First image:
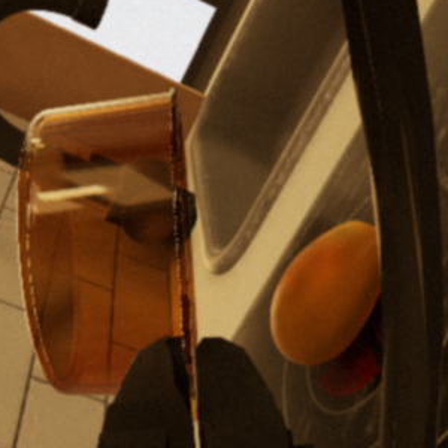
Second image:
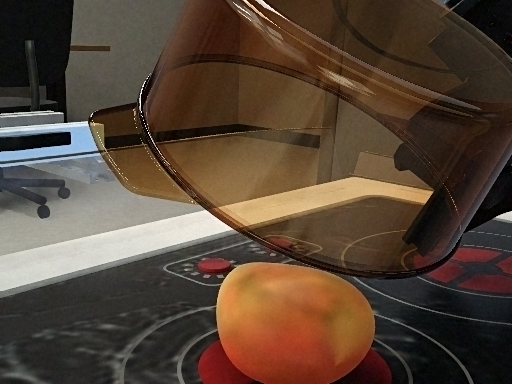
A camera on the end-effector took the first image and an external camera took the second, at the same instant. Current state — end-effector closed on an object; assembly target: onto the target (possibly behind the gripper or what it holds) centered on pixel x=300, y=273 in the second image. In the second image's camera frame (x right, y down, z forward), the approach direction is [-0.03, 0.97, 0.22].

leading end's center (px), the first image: (188, 244)
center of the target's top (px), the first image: (286, 285)
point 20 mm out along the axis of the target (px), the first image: (224, 260)
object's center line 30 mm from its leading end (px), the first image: (80, 251)
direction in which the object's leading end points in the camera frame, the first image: [1.00, -0.07, 0.00]
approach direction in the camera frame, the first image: [0.89, 0.36, 0.27]
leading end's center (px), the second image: (305, 152)
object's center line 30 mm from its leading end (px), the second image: (361, 45)
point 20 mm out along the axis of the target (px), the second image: (304, 197)
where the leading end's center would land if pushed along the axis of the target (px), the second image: (299, 272)
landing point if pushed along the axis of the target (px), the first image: (286, 284)

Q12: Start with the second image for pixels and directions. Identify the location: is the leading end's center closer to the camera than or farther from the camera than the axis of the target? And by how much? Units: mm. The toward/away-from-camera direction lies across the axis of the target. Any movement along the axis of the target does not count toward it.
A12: farther, 0.4 mm

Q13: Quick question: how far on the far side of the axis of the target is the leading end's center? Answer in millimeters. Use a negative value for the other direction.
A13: +0.4

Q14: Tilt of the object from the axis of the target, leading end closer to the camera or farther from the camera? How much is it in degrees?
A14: farther, 21.1 deg

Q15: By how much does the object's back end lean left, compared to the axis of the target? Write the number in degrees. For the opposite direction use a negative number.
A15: -22.0

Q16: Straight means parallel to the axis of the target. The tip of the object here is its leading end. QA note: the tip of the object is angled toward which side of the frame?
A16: Left
